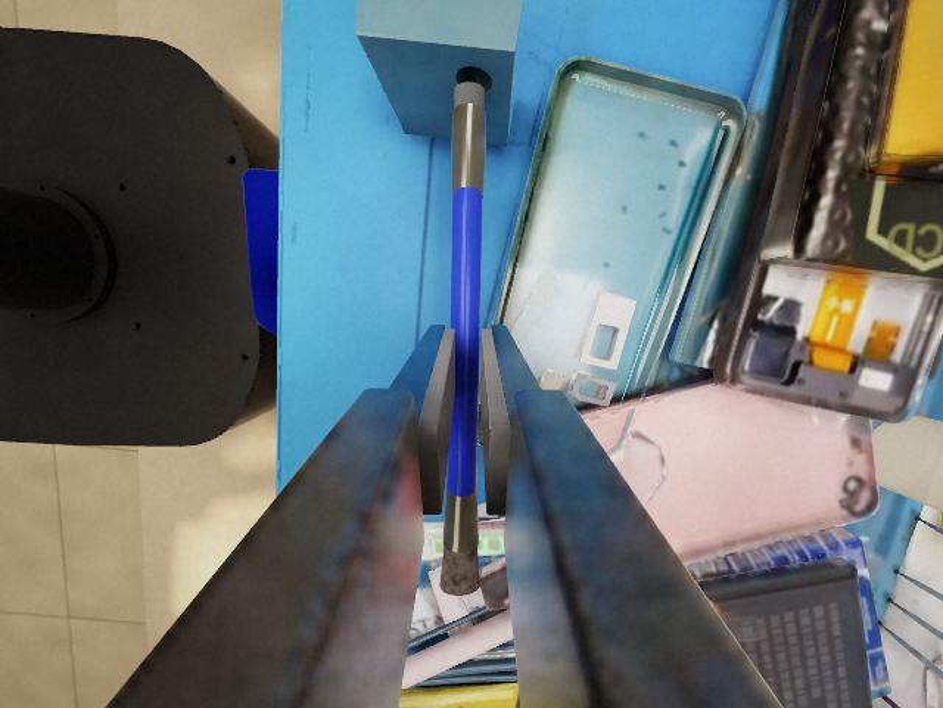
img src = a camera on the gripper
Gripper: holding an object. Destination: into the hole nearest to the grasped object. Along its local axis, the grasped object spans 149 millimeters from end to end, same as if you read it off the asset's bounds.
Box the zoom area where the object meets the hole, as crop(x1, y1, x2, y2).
crop(350, 0, 620, 270)
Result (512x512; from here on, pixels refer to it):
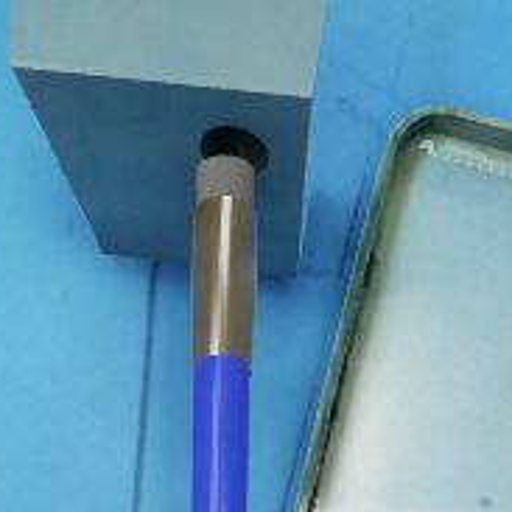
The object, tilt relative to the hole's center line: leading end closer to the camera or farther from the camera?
Farther
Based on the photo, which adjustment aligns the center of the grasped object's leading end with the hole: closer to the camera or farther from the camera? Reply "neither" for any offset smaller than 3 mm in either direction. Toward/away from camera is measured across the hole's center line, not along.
Farther
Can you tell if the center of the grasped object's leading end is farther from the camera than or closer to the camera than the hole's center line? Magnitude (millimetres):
Closer, 6.6 mm
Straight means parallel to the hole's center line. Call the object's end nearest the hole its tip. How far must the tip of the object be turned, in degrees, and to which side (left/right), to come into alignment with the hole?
7 degrees, right
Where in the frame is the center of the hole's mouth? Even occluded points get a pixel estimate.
x=234, y=152
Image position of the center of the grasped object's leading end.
x=226, y=171
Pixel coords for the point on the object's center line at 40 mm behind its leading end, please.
x=220, y=457
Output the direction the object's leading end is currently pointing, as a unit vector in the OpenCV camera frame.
[0.02, -0.99, -0.10]
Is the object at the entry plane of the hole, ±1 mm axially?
No
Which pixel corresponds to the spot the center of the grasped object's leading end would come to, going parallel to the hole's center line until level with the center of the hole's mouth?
x=233, y=116
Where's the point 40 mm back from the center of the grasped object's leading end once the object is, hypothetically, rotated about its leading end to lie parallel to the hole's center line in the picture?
x=187, y=456
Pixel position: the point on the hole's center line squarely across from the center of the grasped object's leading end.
x=227, y=203
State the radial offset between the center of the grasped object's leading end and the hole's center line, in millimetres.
6.7 mm
